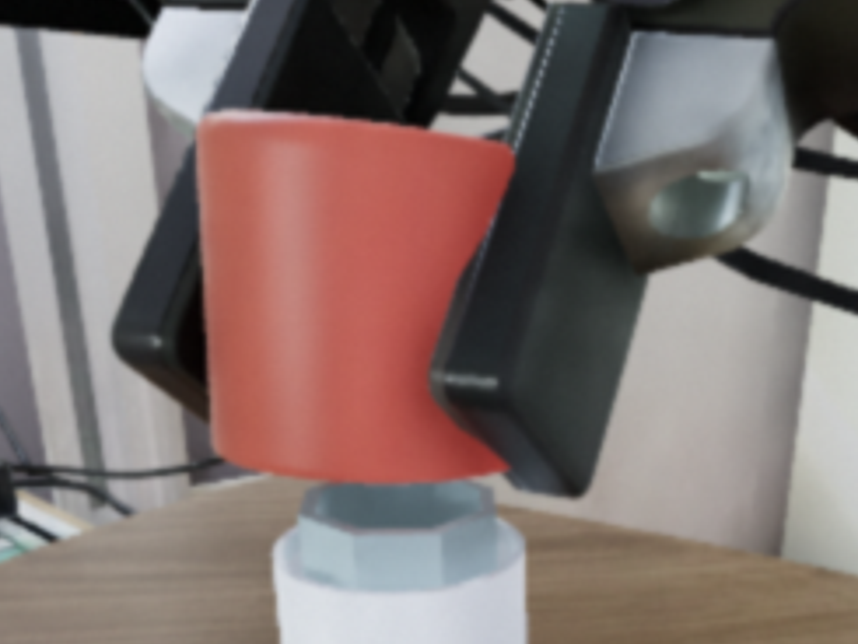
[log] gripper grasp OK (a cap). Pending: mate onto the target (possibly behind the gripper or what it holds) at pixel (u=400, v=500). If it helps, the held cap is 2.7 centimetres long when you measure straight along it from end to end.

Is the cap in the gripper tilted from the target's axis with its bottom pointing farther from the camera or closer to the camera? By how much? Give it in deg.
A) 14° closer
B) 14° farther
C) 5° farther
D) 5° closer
D
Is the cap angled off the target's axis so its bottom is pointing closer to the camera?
Yes
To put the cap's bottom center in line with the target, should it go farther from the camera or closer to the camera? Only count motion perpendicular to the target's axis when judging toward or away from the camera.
Farther
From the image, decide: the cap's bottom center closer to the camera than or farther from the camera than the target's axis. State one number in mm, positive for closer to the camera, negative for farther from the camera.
4
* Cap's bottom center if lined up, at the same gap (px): (396, 435)
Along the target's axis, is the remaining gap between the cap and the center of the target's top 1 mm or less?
No
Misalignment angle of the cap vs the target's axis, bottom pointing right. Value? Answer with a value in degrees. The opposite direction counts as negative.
-2
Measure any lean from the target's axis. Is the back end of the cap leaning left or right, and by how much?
Right, 2°
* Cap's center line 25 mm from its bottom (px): (372, 152)
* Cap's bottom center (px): (377, 449)
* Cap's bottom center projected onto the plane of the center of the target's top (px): (382, 516)
